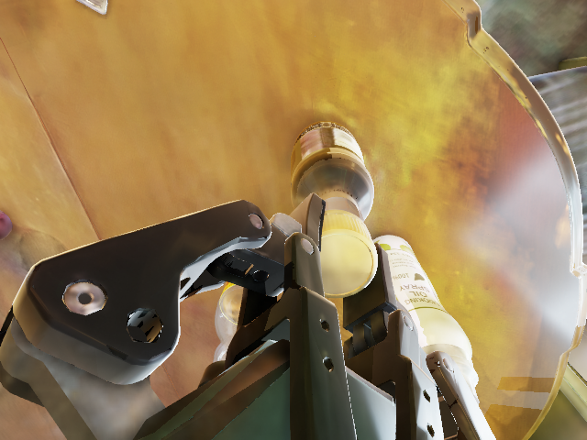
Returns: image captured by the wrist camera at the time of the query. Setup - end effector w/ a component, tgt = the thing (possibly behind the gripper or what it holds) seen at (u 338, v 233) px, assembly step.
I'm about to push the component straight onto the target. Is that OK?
No. Shift the component 3.5 mm right and 2.5 mm to the far side. Then push it straight on.
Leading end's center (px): (332, 243)
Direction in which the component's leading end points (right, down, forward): [0.03, -0.38, 0.93]
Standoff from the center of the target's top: 15.2 mm
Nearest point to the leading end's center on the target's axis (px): (341, 247)
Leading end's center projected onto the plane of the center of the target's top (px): (330, 229)
